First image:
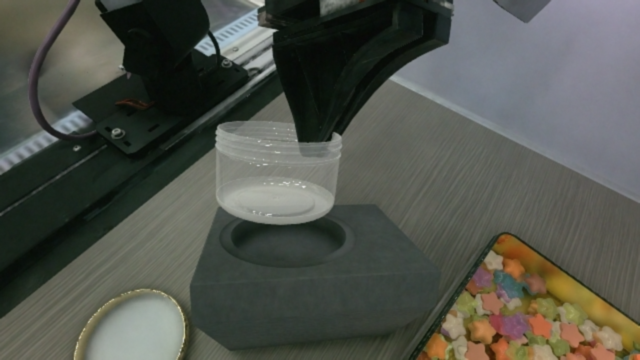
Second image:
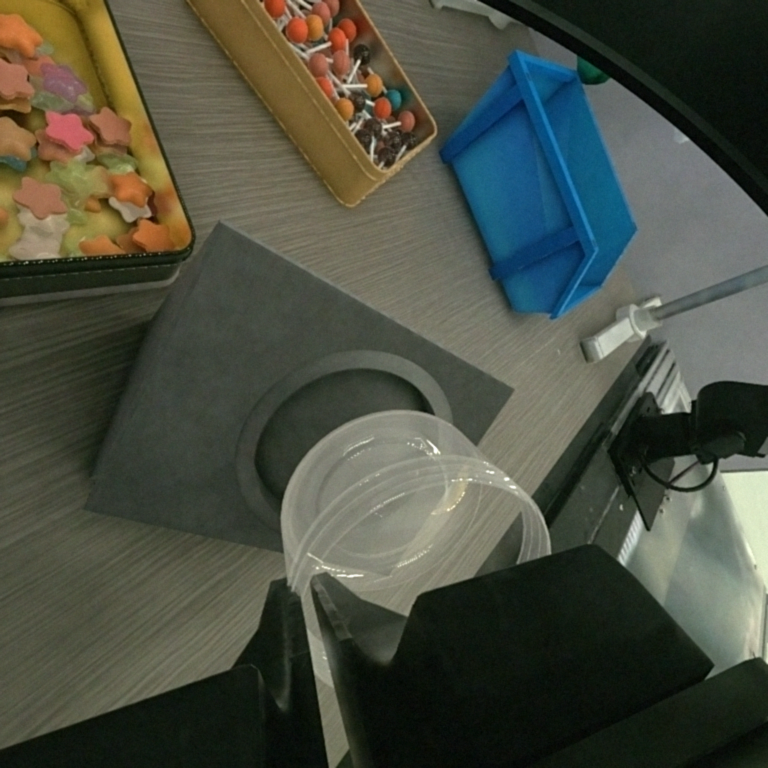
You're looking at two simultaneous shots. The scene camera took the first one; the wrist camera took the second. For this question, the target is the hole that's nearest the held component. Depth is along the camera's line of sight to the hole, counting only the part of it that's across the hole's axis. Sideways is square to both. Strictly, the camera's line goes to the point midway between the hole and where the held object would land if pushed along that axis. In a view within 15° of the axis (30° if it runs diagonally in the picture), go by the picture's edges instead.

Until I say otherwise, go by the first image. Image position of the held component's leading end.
x=276, y=203
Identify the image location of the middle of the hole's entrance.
x=289, y=232
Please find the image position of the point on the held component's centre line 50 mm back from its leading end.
x=280, y=133
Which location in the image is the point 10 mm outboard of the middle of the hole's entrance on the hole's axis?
x=289, y=219
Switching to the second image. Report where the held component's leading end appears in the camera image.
x=383, y=496
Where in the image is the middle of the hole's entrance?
x=352, y=456
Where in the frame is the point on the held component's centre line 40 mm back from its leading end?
x=418, y=568
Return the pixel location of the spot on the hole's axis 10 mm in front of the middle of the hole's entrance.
x=358, y=469
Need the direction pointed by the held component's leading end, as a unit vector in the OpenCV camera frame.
[-0.29, -0.34, 0.89]
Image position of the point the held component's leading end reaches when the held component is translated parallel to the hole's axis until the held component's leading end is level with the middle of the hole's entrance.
x=368, y=467
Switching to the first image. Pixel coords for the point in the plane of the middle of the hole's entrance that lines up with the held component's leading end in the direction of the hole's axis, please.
x=275, y=231
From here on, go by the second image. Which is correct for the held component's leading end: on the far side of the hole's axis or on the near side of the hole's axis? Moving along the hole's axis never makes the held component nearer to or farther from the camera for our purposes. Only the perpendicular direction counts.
Far side
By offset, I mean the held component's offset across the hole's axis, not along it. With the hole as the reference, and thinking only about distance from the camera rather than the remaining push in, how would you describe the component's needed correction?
Closer to the camera
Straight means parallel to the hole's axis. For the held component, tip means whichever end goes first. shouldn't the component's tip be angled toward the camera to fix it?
yes
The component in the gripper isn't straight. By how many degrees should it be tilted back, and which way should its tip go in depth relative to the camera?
3°, tip toward the camera
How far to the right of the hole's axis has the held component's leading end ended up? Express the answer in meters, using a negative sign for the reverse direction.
0.0041
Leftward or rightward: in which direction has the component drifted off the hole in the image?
Rightward
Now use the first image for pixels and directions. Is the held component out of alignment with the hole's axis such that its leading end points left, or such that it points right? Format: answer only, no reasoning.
Left
